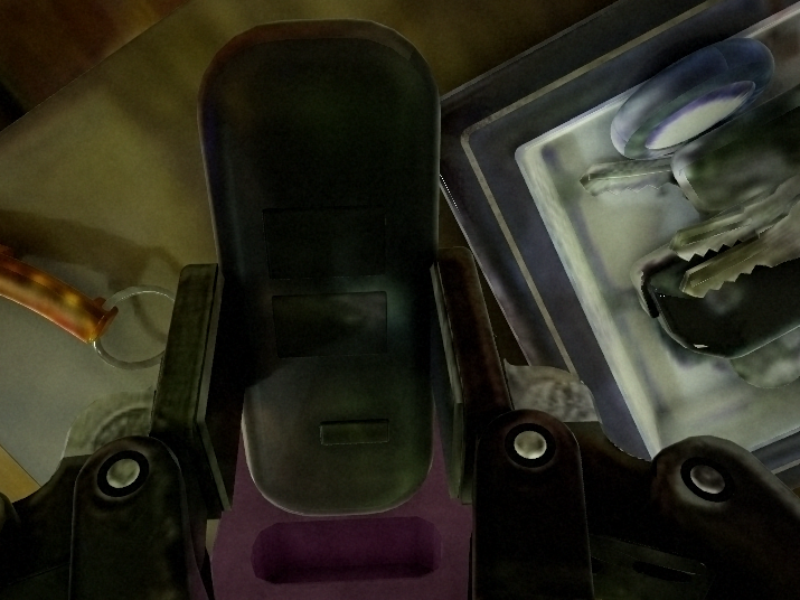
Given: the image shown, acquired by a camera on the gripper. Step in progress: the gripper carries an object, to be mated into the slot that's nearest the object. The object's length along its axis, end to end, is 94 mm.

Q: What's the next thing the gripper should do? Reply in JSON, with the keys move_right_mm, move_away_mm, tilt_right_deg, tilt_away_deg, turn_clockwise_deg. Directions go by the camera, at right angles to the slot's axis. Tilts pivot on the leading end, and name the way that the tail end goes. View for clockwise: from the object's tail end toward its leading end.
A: {"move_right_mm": 0.2, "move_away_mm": 4.5, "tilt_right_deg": 1, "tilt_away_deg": 7, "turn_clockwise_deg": 0}
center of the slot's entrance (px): (347, 548)
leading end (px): (344, 502)
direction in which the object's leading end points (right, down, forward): [0.03, 0.88, 0.48]
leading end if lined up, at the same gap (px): (344, 487)
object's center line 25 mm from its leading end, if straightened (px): (339, 396)
